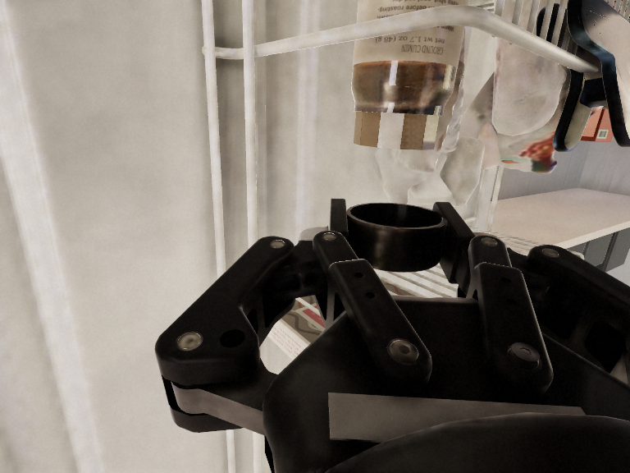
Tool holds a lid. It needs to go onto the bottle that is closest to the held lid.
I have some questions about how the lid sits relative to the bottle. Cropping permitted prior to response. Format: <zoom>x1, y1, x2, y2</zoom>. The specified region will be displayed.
<zoom>340, 80, 560, 300</zoom>
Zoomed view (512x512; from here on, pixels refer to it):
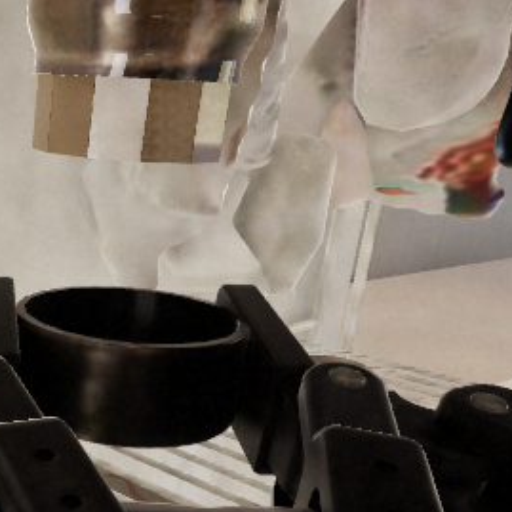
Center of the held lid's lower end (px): (129, 312)
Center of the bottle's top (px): (125, 154)
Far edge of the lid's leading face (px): (131, 286)
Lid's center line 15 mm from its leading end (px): (121, 385)
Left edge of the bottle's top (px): (33, 148)
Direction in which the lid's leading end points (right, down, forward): [0.03, -0.94, -0.33]
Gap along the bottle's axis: 2.76 cm
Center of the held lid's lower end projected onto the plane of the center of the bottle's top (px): (148, 164)
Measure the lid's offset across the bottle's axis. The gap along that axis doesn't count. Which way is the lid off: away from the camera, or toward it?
toward
